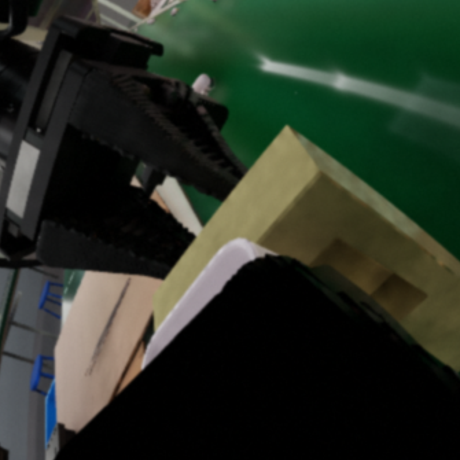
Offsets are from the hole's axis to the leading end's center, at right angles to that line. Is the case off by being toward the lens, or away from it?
Toward the lens, 17.9 mm.

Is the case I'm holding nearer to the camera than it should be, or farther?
It's nearer than it should be.

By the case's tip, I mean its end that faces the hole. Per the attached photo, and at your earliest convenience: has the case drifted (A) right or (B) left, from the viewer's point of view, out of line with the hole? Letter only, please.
B
